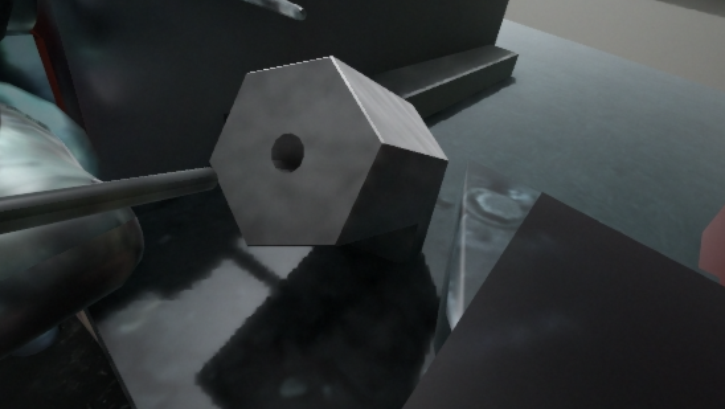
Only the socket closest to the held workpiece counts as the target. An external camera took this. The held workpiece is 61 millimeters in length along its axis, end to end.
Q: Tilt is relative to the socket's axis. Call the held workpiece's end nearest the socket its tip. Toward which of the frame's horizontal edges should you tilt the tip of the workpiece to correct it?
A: Toward the bottom edge

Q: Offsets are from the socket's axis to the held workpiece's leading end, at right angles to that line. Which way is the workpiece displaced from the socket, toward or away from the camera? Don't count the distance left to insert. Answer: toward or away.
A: away

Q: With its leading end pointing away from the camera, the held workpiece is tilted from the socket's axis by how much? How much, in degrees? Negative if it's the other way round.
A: 4

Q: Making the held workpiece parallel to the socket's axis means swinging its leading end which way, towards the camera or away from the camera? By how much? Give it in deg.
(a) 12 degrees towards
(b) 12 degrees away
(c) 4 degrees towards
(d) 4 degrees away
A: c

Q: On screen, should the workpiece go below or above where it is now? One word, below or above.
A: above

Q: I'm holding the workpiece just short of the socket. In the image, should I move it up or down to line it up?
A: up

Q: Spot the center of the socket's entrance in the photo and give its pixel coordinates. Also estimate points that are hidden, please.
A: [287, 153]

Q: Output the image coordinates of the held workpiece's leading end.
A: [211, 178]

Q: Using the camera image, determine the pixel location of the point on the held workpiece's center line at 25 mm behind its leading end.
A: [49, 206]

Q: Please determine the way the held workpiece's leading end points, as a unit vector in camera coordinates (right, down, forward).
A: [0.28, -0.09, 0.95]

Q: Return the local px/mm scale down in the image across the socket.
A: 4.7

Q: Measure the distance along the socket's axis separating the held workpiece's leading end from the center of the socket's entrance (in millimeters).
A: 10.7 mm

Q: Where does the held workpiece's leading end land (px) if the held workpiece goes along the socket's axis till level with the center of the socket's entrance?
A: [253, 179]
